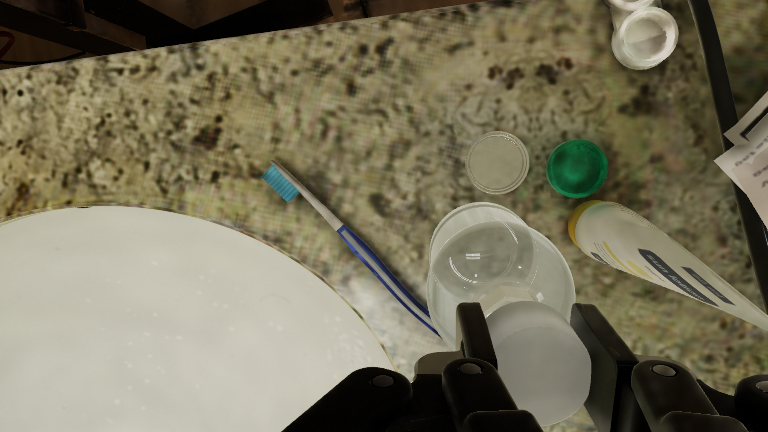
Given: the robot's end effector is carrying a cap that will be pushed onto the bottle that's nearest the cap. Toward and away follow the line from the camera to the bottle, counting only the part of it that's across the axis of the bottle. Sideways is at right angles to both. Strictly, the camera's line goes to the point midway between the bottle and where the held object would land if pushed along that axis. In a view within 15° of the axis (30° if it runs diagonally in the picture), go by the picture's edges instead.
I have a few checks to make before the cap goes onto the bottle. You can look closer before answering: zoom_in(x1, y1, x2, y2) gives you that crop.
zoom_in(430, 262, 600, 432)
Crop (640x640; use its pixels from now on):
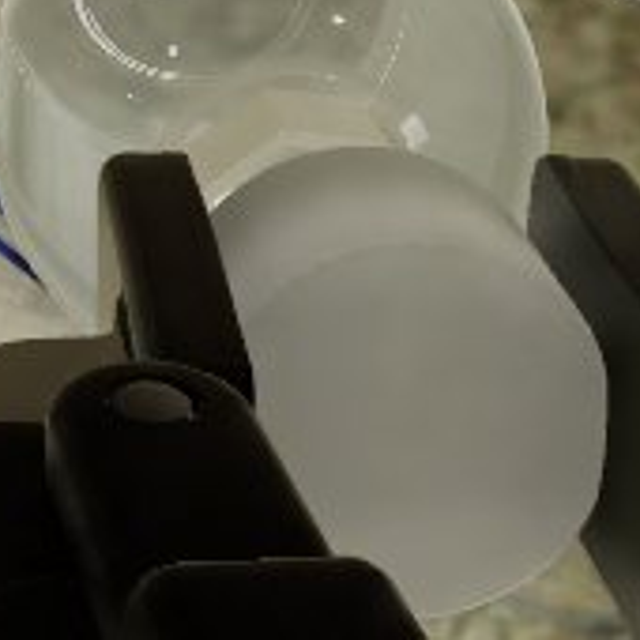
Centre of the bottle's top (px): [319, 259]
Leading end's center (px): [355, 324]
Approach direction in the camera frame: [0.11, -0.10, 0.99]
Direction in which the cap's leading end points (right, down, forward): [0.04, -0.18, 0.98]

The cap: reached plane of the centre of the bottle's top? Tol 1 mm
No
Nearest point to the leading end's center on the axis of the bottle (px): [355, 348]
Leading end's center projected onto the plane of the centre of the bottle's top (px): [319, 238]
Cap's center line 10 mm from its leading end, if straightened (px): [374, 371]

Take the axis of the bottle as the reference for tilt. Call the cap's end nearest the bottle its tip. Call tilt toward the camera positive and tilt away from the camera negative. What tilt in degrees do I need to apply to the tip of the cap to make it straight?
-6°

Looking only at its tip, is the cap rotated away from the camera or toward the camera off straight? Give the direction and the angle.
Toward the camera, 6°

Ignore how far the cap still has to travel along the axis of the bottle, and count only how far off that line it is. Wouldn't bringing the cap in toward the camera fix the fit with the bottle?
No

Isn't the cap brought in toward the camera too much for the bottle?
Yes

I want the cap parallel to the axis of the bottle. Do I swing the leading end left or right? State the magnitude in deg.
2 degrees right

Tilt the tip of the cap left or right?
Right
